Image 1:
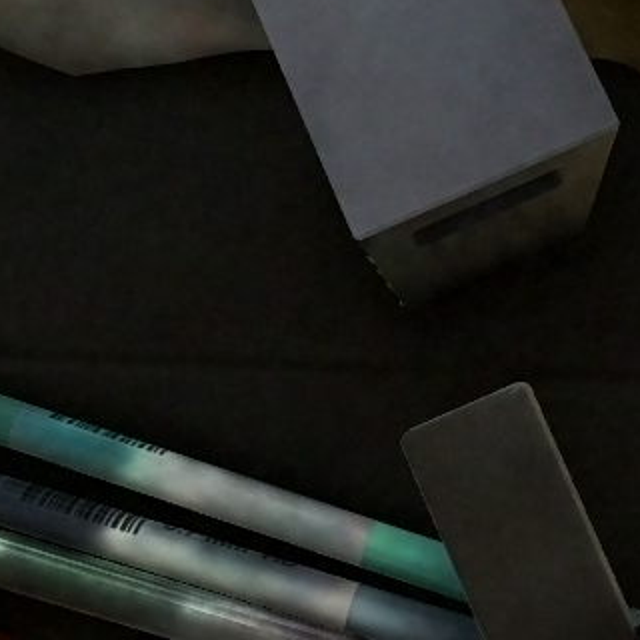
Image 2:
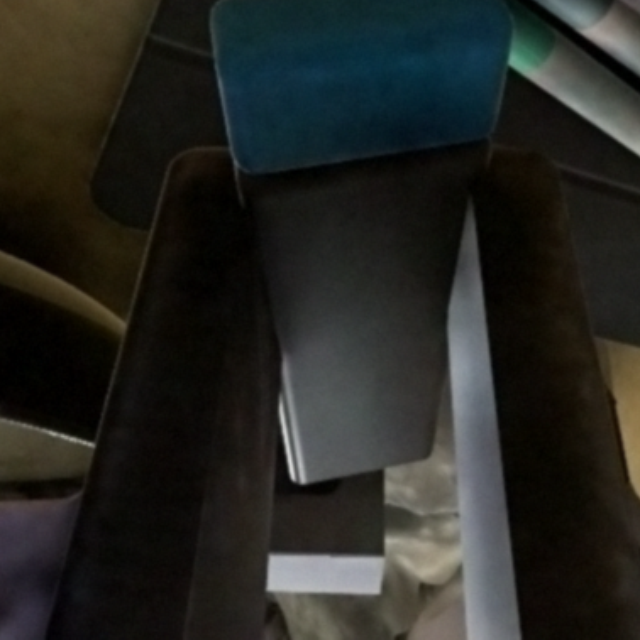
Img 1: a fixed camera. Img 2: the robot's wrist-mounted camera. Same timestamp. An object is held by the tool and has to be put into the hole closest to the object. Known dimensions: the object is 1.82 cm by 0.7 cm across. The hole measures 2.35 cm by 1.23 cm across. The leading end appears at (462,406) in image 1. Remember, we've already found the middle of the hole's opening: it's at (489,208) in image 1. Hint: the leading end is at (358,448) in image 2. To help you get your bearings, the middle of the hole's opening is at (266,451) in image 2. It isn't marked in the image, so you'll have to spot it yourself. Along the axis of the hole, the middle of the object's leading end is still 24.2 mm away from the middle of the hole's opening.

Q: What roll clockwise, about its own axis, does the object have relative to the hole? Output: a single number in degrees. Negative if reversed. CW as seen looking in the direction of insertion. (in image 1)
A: -13

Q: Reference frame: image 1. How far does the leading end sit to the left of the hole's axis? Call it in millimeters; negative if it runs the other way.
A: +14

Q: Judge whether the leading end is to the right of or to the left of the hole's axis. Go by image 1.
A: left

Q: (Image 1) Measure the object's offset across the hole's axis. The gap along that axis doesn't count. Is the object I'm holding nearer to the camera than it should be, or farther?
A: It's nearer than it should be.

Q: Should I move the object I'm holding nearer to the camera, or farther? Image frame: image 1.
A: I should move it farther.

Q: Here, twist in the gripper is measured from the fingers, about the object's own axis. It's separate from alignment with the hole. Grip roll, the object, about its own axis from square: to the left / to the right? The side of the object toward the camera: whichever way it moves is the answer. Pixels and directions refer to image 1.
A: left

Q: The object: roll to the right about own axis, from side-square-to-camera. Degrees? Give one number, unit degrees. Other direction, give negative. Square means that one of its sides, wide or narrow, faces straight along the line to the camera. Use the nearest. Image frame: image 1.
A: -14

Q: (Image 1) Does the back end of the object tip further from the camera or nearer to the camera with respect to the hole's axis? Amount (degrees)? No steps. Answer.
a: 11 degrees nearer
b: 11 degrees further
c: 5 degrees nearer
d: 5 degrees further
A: d
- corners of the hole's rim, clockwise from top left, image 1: (409,233), (567,164), (563,185), (416,249)
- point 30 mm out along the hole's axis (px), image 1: (578,403)
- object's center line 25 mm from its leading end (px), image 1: (539,585)
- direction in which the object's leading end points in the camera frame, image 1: [-0.40, -0.91, 0.09]
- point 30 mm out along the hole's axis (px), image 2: (243,385)
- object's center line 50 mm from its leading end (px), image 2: (359,217)
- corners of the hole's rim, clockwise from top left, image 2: (196,410), (342,413), (340,495), (185,491)
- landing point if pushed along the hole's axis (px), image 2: (359,493)
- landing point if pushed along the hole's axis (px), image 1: (390,241)

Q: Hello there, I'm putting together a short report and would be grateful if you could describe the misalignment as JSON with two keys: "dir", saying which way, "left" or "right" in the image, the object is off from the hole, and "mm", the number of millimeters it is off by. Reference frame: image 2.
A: {"dir": "right", "mm": 14}

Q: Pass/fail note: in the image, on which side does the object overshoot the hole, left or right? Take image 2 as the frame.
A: Right
